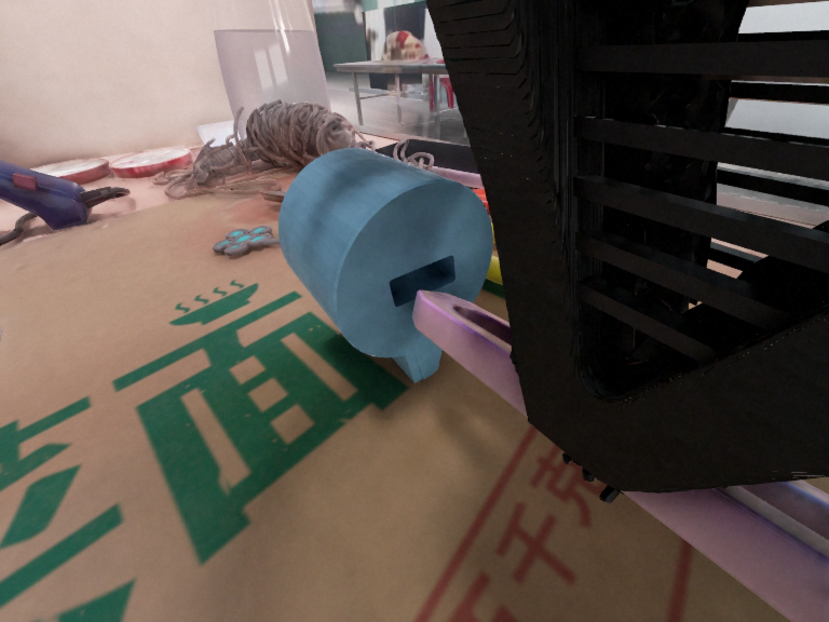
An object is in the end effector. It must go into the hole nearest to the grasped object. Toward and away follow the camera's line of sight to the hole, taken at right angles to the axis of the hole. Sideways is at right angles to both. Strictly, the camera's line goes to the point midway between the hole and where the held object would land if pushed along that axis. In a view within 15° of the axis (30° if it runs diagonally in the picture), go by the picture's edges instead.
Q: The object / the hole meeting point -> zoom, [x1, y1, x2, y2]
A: [330, 220, 500, 390]
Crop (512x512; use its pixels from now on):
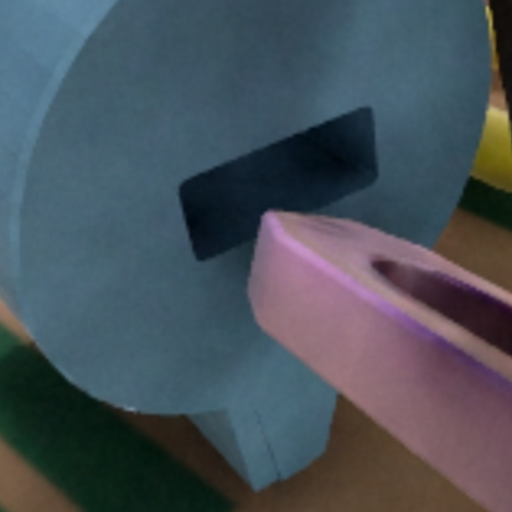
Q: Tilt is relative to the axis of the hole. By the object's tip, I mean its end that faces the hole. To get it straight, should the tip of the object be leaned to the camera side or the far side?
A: Lean it 3.8° to the camera side.
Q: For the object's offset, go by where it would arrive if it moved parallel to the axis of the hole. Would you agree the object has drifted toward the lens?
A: No
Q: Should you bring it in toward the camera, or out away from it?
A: In toward the camera
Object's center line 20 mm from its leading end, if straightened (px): (467, 393)
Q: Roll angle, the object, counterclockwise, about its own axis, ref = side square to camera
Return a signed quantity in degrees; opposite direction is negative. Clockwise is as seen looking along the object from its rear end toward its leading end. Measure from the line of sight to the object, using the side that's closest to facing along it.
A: +19.5
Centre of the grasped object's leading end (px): (297, 255)
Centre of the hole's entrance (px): (285, 182)
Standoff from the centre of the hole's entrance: 3.7 mm
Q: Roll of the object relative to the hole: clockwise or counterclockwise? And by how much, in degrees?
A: Clockwise, 29.0°
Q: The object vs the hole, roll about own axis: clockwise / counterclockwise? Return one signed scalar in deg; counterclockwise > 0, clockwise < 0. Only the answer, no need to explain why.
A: -29.0
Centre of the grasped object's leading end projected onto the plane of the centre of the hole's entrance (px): (271, 233)
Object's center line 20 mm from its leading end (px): (475, 366)
